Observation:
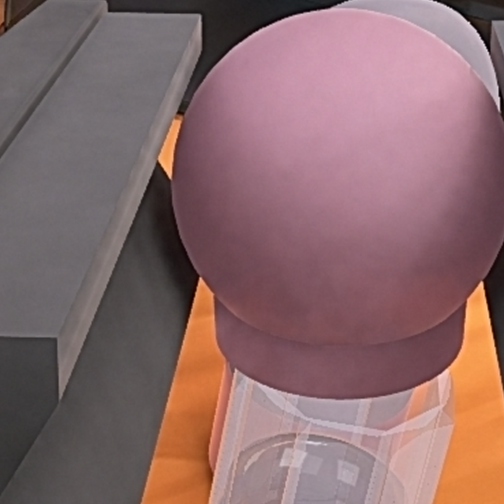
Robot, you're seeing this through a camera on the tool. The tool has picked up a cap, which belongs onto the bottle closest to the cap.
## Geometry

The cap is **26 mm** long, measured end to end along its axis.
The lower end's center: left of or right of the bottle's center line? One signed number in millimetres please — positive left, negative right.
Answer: 1.3
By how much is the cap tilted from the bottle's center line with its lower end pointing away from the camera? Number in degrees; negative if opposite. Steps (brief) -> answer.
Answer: If it were straight, the cap would be seen about 56° from end-on
It's seen about 59° from end-on
Its upper end leans 59 - 56 = 3° away from the camera, so its lower end points towards the camera
Final answer: -3
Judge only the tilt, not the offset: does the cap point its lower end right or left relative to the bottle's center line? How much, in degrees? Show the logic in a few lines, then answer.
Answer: Lower end at (339, 331)
20 mm back along its center line: (344, 91)
If it were straight, that would be at (392, 102)
The difference has a component of 49.1 px left
At about 13.81 px/mm, that's 49.1 / 13.81 = 3.6 mm
Its upper end leans asin(3.6 / 20) = 10° that way, so its lower end points right
Final answer: Right, 10°
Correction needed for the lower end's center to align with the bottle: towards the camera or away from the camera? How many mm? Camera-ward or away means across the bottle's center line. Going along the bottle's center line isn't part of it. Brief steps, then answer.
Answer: Lower end at (339, 331), bottle at (347, 365)
Gap along the axis ≈ 4.8 mm
Pushed straight on, it lands at (327, 382)
Its miss has a component of 20.5 px towards the camera
Scale that way ≈ 7.43 px/mm
Offset = 20.5 / 7.43 = 2.8 mm
Final answer: Away, 2.8 mm
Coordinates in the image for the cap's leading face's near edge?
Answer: (321, 401)
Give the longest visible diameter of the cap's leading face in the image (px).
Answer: 249 px
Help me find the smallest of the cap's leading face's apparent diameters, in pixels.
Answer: 130 px
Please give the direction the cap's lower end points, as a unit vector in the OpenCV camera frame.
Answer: [-0.02, 0.94, 0.34]
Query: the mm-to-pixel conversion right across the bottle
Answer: 12.4
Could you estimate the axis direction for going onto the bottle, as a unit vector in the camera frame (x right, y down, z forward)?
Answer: [-0.19, 0.90, 0.39]
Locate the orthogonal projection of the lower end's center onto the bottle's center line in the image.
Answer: (359, 316)
